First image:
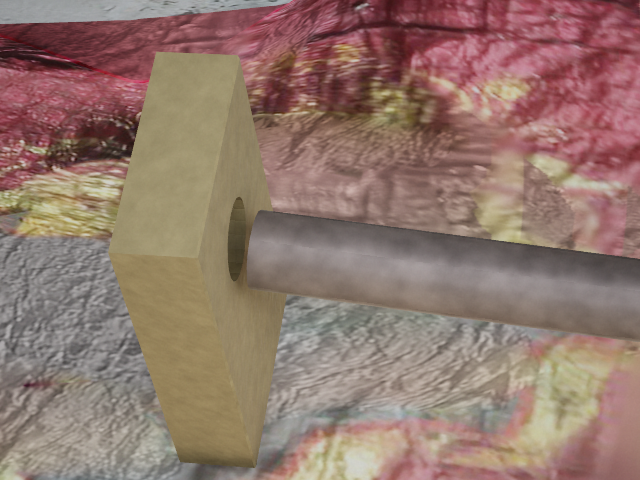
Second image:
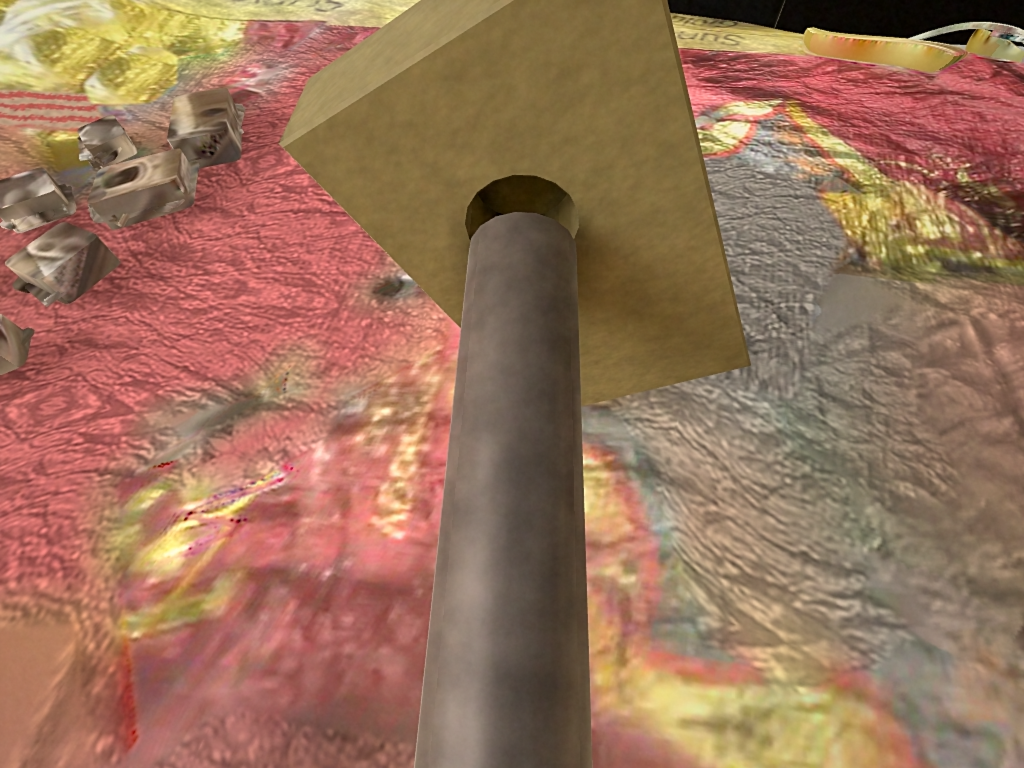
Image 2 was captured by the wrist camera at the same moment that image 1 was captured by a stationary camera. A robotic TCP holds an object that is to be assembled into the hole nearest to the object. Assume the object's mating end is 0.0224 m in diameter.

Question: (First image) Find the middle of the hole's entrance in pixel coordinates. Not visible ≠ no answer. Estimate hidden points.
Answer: (236, 239)
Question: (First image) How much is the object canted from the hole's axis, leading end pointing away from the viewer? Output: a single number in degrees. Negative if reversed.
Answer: -1
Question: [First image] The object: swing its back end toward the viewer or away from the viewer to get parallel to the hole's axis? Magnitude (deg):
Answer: 1 deg toward
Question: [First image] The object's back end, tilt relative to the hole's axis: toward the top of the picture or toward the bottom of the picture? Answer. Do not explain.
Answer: down
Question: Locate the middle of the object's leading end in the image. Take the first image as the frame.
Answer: (255, 249)
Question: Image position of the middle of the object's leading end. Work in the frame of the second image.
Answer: (522, 253)
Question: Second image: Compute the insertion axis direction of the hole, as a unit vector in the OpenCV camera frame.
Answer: [0.02, -0.84, 0.54]
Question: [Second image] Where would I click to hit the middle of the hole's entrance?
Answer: (521, 225)
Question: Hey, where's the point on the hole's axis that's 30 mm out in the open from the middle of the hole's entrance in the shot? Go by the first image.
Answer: (343, 245)
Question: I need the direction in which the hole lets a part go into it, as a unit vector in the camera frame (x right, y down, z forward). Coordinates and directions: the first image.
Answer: [-0.98, -0.06, 0.17]
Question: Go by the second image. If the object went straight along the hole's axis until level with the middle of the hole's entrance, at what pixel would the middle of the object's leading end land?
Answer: (522, 236)
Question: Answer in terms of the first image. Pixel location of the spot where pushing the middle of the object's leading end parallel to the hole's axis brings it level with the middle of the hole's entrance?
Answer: (237, 248)
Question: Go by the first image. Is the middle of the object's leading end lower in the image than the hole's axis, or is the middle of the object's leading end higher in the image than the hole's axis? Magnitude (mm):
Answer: 2.6 mm lower
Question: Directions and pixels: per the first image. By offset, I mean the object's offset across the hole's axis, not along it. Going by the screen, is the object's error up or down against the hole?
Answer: The error is down on the screen.
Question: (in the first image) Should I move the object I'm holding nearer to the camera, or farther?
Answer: I should move it nearer.
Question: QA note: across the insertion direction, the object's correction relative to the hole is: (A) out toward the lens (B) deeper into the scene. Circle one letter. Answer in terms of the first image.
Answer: A
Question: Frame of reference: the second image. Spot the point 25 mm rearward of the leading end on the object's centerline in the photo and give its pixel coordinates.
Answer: (518, 356)
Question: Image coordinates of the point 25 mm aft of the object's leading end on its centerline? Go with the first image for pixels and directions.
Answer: (344, 261)
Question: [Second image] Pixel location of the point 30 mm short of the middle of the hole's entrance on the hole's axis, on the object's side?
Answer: (521, 340)
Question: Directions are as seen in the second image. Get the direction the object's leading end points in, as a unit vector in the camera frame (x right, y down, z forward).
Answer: [0.04, -0.88, 0.48]
